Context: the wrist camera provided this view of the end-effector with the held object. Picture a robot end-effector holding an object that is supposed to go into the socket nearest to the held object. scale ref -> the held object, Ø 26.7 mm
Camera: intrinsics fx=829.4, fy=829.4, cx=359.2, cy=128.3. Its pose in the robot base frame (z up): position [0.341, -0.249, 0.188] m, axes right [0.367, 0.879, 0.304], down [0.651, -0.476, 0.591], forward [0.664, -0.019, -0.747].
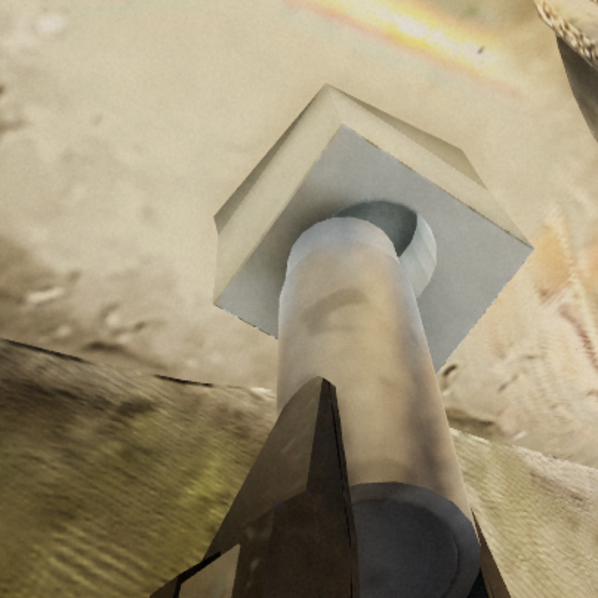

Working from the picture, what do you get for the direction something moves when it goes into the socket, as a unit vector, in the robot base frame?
[0.40, 0.00, -0.91]
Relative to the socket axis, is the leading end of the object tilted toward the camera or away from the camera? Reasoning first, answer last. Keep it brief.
Leading end at (342, 266)
50 mm back along its center line: (360, 420)
If it were straight, that would be at (377, 404)
The difference has a component of 11.0 px away from the camera
At about 5.36 px/mm, that's 11.0 / 5.36 = 2.1 mm
Its rear end leans asin(2.1 / 50) = 2° that way, so its leading end points toward the camera
Answer: Toward
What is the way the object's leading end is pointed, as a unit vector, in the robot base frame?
[0.38, 0.08, -0.92]
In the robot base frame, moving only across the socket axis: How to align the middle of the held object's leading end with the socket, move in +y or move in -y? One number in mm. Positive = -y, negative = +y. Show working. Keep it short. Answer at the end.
Move right ≈ 6.9 mm, along [0.20, 0.98, 0.09]
Move away from the camera ≈ 1.7 mm, along [0.89, -0.22, 0.39]
y: 6.9 × 0.98 + 1.7 × -0.22 = 6.4 mm
Answer: -6.4
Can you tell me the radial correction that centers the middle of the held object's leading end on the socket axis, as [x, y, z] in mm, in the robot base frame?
[2.9, 6.4, 1.3]
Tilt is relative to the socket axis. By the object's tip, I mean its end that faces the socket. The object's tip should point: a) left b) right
a
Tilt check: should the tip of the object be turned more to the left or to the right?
left
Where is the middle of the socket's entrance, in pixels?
(373, 258)
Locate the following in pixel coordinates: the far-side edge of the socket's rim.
(389, 313)
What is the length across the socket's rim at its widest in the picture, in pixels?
128 px
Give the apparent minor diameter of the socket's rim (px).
115 px
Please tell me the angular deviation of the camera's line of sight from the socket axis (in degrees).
26°
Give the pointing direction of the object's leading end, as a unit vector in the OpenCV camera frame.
[-0.07, -0.33, 0.94]
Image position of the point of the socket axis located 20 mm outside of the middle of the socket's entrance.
(388, 302)
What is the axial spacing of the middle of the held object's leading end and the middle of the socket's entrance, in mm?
2.8 mm
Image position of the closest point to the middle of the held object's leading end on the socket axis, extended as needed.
(375, 264)
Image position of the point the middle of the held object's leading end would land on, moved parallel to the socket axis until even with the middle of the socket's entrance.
(341, 261)
